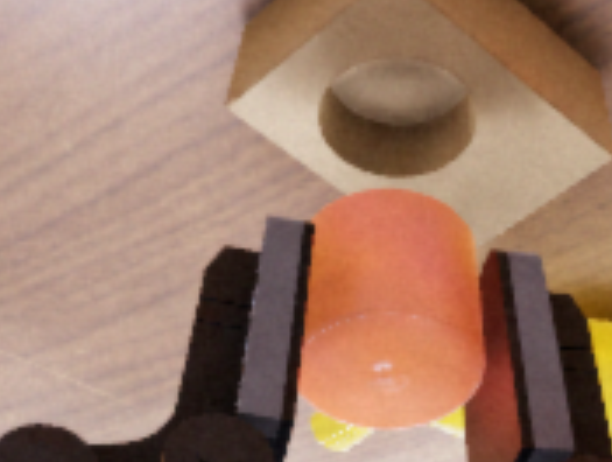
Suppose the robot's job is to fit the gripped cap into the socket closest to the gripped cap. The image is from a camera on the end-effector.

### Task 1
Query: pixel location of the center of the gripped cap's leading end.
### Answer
[387, 255]

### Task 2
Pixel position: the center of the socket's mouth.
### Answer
[397, 120]

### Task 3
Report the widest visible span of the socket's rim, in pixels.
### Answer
159

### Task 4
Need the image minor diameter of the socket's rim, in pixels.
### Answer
119

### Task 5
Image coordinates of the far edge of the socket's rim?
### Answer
[394, 177]

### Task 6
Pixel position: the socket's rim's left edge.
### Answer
[317, 116]

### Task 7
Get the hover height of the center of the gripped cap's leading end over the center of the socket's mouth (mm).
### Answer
32.3

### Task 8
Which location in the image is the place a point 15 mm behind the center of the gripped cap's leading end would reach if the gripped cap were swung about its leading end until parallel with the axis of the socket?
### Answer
[383, 331]

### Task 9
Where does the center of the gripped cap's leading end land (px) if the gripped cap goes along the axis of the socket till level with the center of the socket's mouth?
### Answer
[394, 120]

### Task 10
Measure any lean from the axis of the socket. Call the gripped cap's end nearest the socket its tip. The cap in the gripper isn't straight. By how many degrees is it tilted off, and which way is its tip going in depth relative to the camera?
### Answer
6°, tip away from the camera

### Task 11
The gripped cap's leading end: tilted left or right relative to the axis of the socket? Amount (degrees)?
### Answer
2° left
